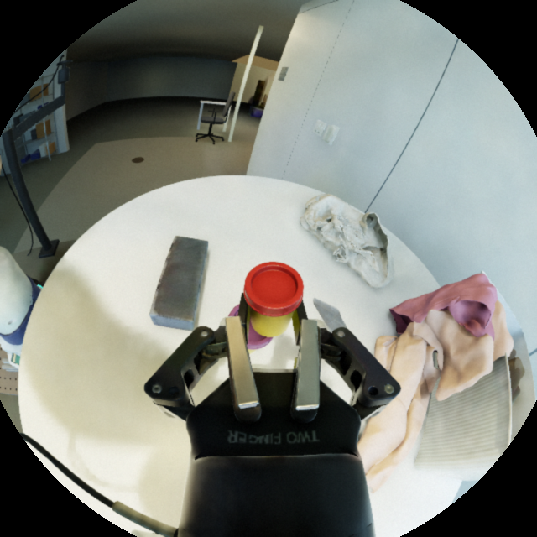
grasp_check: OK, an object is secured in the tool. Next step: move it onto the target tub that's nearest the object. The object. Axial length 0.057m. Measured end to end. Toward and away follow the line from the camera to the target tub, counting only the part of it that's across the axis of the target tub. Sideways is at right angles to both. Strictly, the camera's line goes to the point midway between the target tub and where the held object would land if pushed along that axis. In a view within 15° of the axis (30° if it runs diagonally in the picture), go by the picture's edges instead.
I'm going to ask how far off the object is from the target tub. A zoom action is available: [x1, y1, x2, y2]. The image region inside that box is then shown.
[200, 260, 320, 380]
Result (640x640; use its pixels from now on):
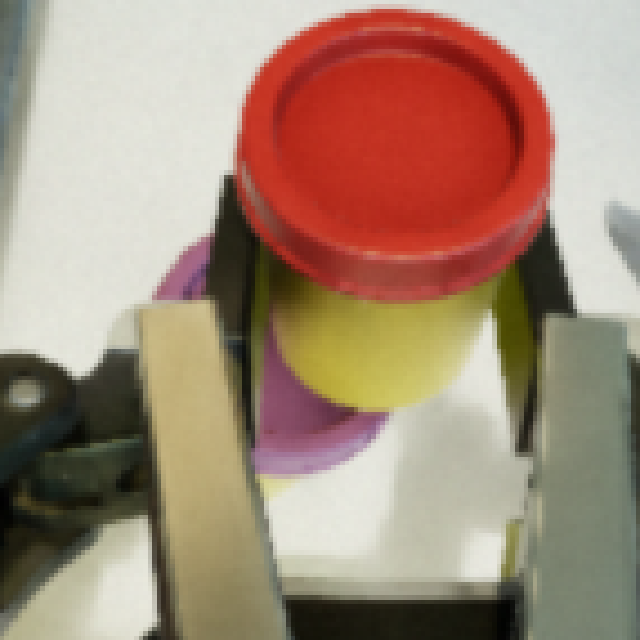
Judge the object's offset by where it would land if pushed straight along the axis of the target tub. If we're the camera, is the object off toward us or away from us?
away from us
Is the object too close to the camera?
No.
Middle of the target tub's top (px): [285, 331]
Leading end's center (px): [376, 318]
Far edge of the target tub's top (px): [344, 238]
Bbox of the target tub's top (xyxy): [152, 216, 410, 456]
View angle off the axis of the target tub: 27 deg
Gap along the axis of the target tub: 8.3 mm
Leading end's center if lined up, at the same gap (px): [295, 311]
